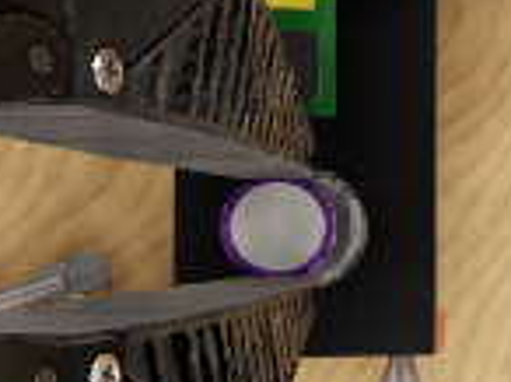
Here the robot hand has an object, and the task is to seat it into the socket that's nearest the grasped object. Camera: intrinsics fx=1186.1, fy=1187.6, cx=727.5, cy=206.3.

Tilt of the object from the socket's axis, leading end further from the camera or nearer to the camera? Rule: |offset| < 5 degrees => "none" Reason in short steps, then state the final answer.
If it were straight, the object would be seen about 16° from end-on
It's seen about 3° from end-on
Its tail end leans 16 - 3 = 13° nearer to the camera, so its leading end points further from the camera
Final answer: further

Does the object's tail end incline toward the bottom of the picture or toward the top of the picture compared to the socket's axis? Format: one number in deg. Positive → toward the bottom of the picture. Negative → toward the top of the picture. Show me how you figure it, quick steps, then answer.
Leading end at [281, 227]
10 mm back along its center line: [277, 226]
If it were straight, that would be at [263, 227]
The difference has a component of 0.6 px toward the top of the picture
At about 6.06 px/mm, that's 0.6 / 6.06 = 0.1 mm
Its tail end leans asin(0.1 / 10) = 1° that way, so its leading end points toward the bottom of the picture
Final answer: -1
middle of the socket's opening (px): [296, 229]
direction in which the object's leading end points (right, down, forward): [-0.30, 0.03, 0.95]
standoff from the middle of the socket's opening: 10.5 mm
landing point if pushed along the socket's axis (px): [298, 227]
